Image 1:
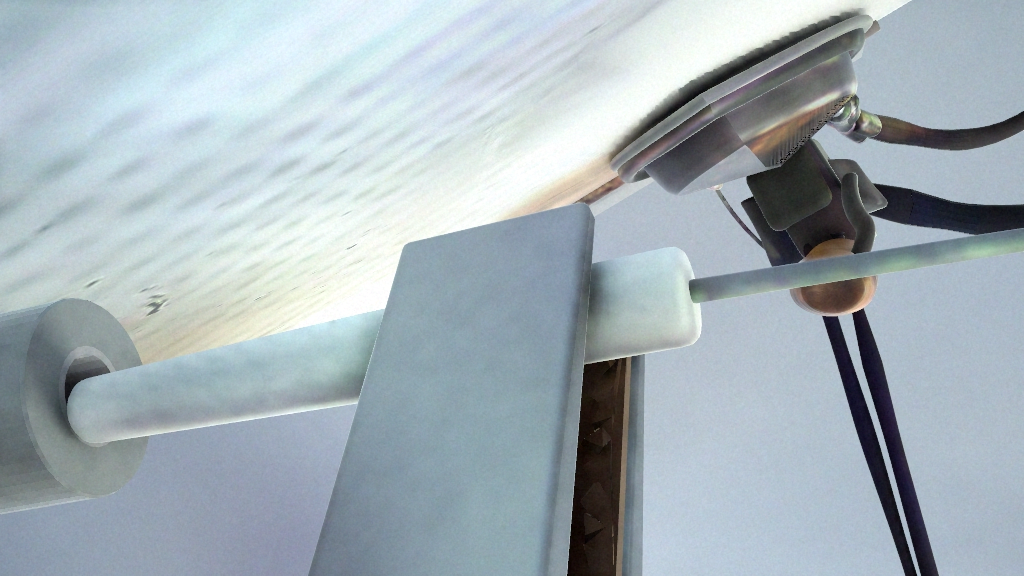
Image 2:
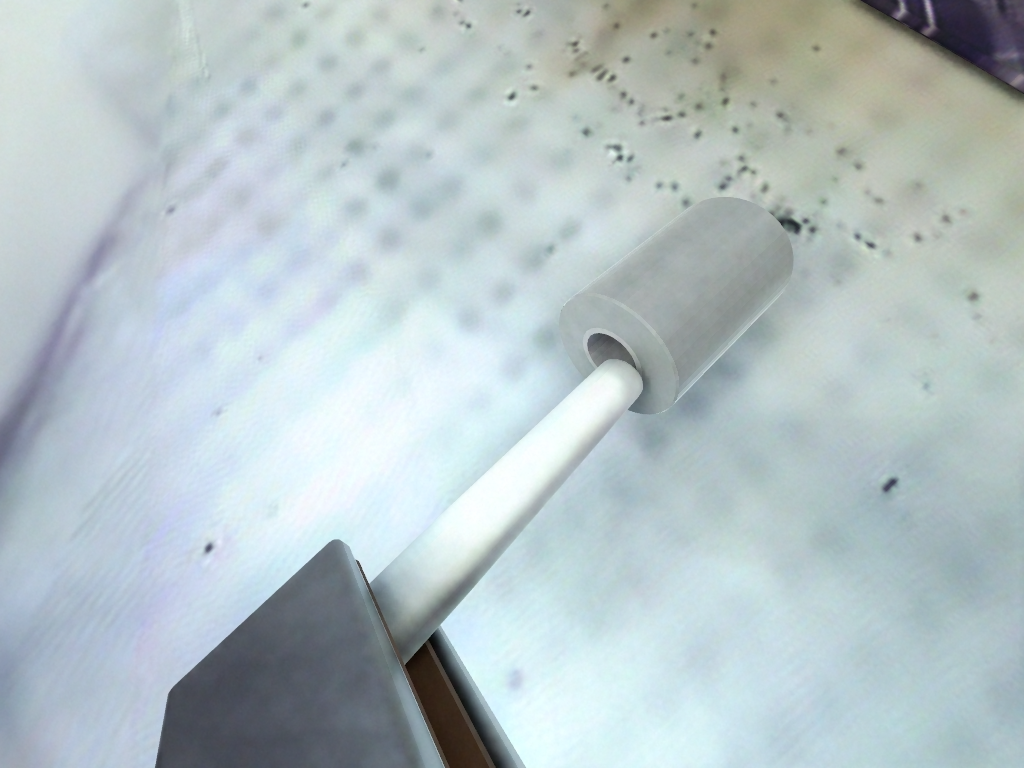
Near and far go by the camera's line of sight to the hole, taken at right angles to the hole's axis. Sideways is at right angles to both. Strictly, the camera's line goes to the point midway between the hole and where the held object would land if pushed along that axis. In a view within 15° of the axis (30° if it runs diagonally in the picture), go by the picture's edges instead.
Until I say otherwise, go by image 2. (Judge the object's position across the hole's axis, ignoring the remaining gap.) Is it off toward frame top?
No
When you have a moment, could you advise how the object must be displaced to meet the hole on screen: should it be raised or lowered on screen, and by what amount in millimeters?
Raised, 4.5 mm
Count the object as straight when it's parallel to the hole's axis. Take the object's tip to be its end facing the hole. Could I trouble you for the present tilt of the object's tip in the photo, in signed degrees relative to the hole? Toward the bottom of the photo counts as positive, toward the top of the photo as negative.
-3°
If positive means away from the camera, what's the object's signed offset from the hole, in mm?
-2.2 mm
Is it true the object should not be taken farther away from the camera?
No
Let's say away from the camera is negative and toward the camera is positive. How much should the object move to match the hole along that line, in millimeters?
-2.2 mm
